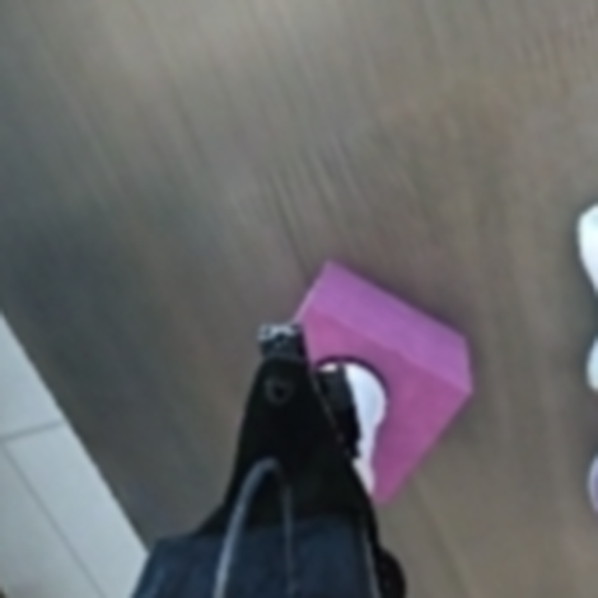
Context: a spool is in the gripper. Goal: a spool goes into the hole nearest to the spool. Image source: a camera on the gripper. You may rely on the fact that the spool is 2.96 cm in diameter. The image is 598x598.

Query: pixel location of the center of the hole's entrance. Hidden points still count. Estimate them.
[343, 395]

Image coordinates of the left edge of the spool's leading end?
[305, 389]

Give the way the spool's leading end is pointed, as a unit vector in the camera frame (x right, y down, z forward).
[0.11, -0.32, 0.94]

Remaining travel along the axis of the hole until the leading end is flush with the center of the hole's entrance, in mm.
2.8 mm

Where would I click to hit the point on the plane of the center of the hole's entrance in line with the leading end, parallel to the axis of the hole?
[345, 396]

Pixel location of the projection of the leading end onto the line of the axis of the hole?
[342, 399]
